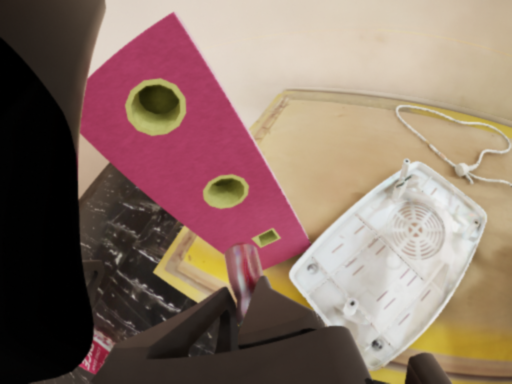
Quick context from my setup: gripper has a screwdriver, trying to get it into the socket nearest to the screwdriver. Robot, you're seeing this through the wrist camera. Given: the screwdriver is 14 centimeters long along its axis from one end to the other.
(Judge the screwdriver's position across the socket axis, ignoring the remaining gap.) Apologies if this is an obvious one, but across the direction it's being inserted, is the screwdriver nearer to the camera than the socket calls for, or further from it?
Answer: further
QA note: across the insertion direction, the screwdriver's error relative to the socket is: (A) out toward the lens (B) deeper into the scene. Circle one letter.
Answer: B
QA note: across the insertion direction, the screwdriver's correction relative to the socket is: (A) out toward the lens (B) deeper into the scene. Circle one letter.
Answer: A
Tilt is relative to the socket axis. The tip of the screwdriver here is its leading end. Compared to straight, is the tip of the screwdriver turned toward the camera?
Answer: Yes
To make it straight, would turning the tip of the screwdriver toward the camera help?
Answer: No
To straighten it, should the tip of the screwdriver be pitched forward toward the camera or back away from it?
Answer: The tip should be pitched back away from the camera.
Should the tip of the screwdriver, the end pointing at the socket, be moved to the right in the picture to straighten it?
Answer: No
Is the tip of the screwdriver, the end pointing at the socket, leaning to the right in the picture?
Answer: Yes
